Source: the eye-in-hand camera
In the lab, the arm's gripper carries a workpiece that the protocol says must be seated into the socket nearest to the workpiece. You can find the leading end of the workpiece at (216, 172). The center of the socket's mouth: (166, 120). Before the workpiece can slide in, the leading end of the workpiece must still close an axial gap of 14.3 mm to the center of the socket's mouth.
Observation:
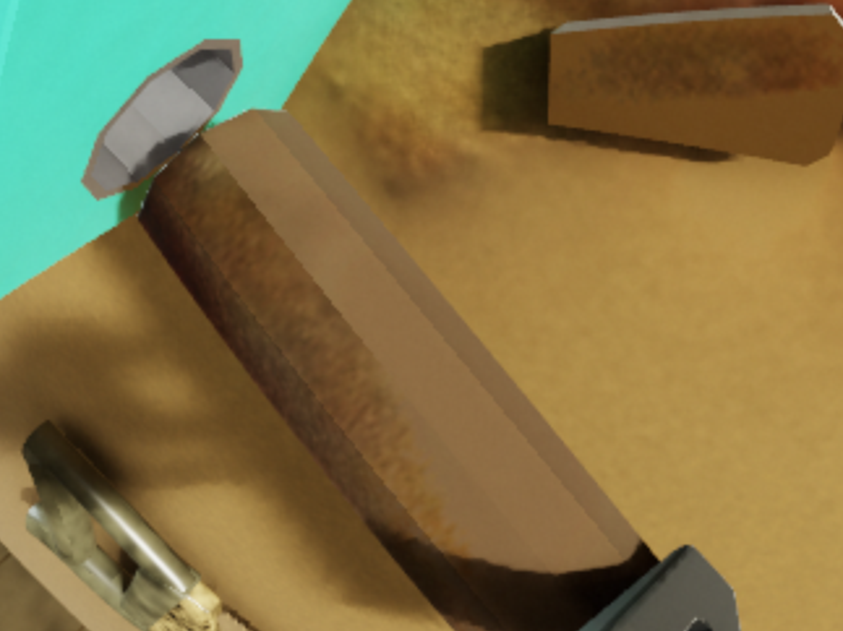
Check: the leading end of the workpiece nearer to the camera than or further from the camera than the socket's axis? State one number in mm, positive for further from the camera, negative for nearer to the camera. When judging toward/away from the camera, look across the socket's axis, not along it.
1.7
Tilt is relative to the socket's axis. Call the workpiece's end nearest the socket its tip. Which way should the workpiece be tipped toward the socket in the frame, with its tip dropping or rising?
dropping
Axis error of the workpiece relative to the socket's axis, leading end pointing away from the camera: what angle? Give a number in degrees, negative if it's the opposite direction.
10
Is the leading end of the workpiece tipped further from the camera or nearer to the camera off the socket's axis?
further
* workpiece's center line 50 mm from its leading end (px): (380, 382)
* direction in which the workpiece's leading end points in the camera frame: [-0.62, -0.76, 0.21]
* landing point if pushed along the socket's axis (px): (167, 123)
